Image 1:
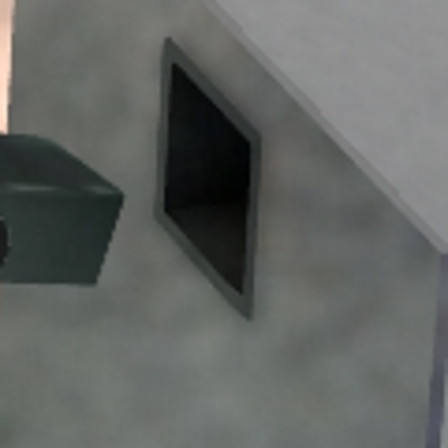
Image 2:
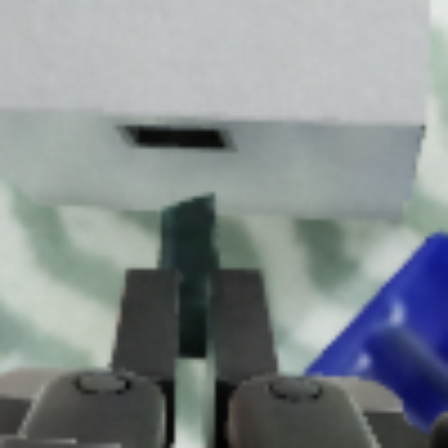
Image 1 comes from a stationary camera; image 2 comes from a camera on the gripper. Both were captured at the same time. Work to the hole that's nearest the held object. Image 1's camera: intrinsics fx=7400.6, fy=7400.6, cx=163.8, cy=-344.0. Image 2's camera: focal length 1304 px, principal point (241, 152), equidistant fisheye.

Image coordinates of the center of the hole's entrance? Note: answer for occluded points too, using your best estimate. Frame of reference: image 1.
(207, 178)

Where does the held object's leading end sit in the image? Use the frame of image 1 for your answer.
(99, 222)

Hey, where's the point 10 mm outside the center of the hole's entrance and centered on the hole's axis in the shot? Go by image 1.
(50, 199)

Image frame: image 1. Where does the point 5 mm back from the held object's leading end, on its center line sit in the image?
(23, 215)

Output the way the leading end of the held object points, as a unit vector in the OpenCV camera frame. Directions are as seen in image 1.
[0.87, 0.12, 0.47]

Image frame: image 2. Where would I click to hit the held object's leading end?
(199, 201)

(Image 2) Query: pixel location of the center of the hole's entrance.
(176, 138)

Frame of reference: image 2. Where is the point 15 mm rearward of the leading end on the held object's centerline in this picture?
(190, 309)

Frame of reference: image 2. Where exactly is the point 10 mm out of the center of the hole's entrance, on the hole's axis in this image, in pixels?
(170, 212)

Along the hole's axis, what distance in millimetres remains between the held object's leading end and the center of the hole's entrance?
8.4 mm

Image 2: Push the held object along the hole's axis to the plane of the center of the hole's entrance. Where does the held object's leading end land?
(203, 139)

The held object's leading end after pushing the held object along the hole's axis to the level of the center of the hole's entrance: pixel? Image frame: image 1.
(230, 204)

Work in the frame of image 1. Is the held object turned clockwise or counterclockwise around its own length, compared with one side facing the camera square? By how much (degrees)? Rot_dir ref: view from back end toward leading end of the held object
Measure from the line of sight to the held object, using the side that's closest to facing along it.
26.8° clockwise

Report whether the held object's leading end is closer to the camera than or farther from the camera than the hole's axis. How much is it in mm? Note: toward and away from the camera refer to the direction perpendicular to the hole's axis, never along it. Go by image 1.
3.2 mm closer

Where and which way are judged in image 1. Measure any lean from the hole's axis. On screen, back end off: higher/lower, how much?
Higher, 11.7°

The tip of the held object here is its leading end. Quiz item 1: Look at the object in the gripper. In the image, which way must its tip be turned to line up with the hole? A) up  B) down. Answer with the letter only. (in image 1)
A

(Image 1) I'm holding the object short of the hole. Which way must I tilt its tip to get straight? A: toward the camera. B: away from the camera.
A

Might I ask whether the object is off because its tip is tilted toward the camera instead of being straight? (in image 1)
No

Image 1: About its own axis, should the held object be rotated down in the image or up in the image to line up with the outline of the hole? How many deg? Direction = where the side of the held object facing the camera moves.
3.7° up

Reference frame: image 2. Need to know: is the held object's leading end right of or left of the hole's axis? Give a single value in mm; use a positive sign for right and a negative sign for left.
3.6

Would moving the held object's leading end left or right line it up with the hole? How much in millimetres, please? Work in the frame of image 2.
3.6 mm left
